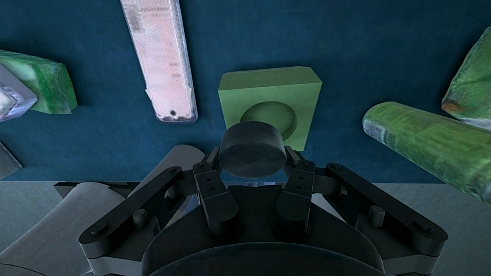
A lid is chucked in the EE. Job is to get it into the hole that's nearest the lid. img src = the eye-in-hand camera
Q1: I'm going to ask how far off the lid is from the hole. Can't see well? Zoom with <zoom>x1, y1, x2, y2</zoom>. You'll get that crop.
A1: <zoom>160, 70, 350, 260</zoom>
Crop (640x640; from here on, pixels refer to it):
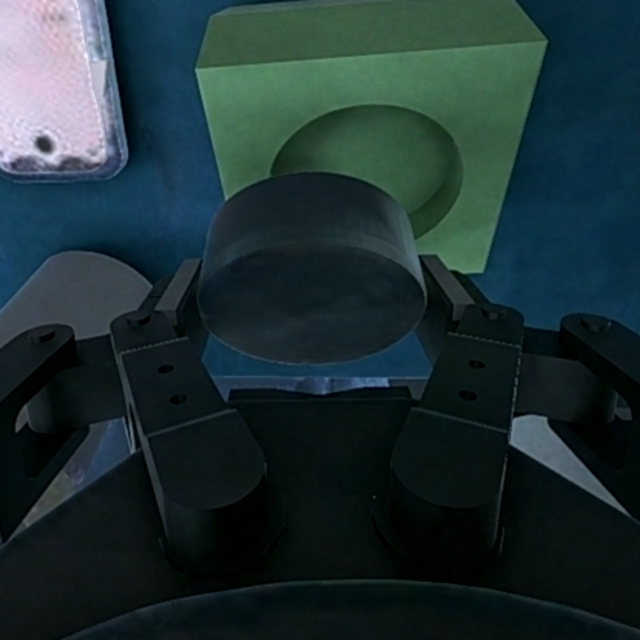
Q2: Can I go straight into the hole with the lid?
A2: No. Tilt the lid's back end 4 degrees toward the camera, pivoting on its leading end. Move the lid 19.4 mm right and 5.8 mm away from the camera. Then slide it straight in.
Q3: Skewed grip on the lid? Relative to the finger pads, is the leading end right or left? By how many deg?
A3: 0 degrees
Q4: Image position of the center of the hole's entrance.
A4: (364, 188)
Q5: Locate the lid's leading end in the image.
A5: (309, 245)
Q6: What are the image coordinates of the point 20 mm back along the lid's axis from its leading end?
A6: (311, 302)
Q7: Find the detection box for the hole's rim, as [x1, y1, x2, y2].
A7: [268, 104, 463, 253]
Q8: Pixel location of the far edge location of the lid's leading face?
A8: (319, 301)
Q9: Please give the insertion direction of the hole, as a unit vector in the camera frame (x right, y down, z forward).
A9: [0.00, -0.70, 0.71]
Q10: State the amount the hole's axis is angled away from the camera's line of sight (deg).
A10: 41 degrees
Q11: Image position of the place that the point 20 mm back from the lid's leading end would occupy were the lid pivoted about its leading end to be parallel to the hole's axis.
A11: (311, 299)
